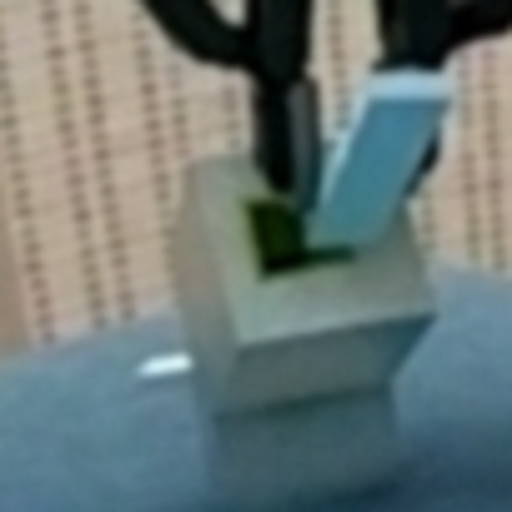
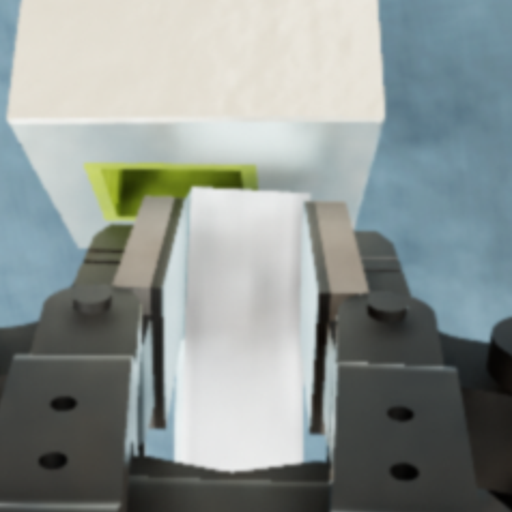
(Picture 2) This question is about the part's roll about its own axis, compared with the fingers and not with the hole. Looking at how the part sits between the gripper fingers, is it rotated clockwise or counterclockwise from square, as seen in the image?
Clockwise
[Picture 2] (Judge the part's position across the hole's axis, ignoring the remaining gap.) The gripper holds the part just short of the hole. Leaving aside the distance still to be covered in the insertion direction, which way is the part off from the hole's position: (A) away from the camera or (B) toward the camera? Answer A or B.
B
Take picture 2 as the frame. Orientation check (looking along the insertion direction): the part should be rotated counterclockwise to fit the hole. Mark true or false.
True
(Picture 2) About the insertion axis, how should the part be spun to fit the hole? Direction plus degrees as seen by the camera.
CCW 9°
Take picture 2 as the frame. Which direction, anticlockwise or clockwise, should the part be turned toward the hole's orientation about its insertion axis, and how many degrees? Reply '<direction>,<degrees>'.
anticlockwise,9
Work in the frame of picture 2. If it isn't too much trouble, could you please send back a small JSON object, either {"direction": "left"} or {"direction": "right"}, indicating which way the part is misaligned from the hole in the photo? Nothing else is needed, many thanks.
{"direction": "right"}
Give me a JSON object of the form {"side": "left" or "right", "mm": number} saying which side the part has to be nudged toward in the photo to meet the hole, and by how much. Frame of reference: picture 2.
{"side": "left", "mm": 11.6}
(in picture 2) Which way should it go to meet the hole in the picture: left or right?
Left
